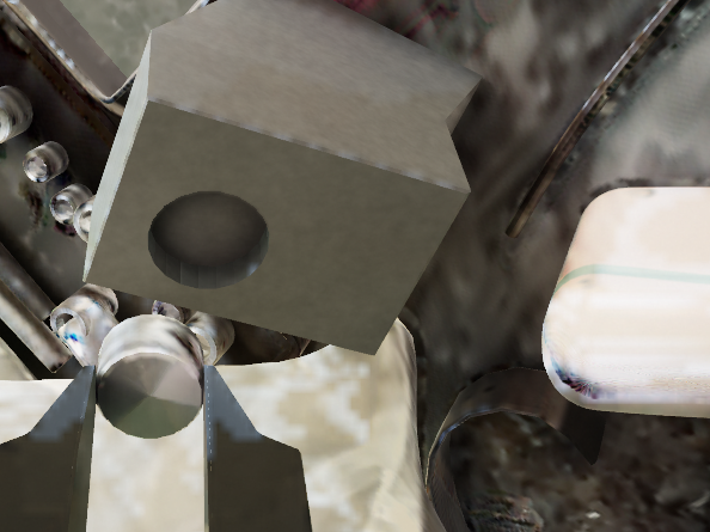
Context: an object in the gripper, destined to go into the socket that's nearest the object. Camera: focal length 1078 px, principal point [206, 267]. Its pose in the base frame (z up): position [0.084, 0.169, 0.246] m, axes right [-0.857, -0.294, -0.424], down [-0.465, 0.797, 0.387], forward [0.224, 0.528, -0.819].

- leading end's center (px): [151, 357]
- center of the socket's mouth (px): [208, 241]
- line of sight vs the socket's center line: 36.2 degrees
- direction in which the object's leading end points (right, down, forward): [-0.02, -0.46, 0.89]
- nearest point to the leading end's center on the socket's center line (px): [210, 325]
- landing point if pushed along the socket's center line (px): [155, 272]
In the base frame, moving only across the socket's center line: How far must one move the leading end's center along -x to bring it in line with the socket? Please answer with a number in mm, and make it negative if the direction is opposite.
7
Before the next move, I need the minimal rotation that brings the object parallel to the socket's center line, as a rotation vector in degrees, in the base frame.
[-9, -3, -5]
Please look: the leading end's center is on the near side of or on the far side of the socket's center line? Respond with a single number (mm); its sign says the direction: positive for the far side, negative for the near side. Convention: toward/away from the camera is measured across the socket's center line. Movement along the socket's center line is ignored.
8
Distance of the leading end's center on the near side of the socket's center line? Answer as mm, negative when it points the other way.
-8
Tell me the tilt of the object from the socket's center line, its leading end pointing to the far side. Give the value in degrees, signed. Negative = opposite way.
10.5
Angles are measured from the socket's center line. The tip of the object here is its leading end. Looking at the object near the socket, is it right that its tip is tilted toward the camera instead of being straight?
No
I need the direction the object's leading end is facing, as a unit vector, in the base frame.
[0.43, 0.11, -0.90]
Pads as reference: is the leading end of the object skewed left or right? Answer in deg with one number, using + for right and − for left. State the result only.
-0.1
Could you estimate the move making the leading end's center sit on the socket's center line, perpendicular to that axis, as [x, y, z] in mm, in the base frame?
[-7.0, -9.9, -3.0]
